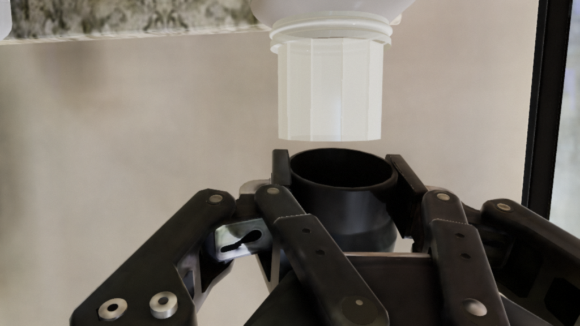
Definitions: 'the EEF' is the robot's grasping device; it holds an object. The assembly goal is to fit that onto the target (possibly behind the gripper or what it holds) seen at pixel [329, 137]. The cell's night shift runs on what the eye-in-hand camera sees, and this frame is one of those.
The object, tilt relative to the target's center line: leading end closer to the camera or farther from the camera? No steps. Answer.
closer
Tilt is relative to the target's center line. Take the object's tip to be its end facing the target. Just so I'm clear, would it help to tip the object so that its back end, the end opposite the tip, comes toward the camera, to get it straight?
Yes
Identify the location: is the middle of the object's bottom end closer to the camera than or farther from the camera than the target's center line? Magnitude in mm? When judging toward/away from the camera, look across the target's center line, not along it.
Unclear from this view: probably between 15.0 mm closer and 11.0 mm farther. A closer look or another angle would help.
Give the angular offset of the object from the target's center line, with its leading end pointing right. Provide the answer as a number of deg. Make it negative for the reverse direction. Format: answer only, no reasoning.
3
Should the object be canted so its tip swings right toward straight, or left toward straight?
Left
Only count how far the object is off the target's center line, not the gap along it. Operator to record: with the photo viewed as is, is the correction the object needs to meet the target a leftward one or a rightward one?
Leftward
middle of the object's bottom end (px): [340, 165]
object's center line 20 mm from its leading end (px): [337, 207]
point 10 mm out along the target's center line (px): [328, 162]
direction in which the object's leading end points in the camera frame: [0.02, -0.93, -0.37]
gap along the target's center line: 11.6 mm
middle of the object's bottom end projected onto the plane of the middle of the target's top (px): [341, 137]
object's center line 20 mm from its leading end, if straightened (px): [339, 211]
